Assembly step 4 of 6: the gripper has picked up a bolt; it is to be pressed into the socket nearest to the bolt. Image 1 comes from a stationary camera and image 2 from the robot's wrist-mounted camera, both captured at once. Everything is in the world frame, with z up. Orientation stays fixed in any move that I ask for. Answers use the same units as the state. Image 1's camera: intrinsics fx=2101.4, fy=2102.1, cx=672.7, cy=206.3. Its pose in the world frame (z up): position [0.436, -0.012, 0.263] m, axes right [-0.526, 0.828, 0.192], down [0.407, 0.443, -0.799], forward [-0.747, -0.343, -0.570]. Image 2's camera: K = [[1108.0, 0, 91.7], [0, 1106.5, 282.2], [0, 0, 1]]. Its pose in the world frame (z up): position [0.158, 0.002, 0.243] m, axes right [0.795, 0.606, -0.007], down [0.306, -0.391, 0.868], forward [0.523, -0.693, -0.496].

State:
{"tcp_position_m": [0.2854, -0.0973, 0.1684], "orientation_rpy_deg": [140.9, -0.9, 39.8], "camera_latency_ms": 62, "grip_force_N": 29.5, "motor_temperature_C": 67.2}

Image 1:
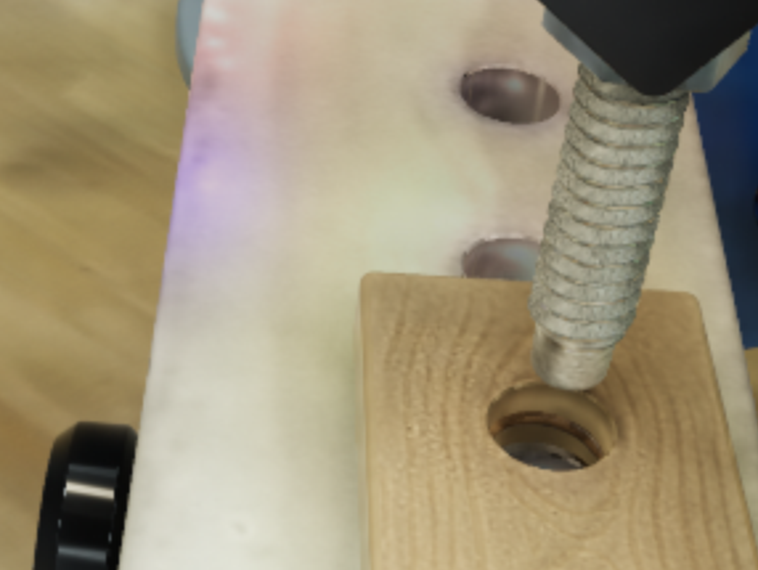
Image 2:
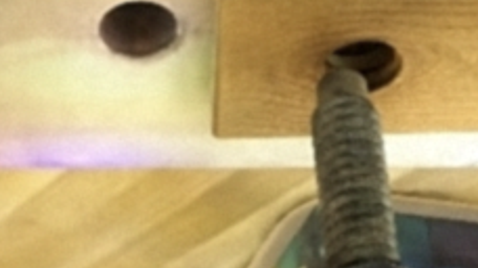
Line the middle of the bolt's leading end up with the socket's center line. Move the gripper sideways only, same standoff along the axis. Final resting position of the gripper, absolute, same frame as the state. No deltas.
[0.2896, -0.0956, 0.1684]
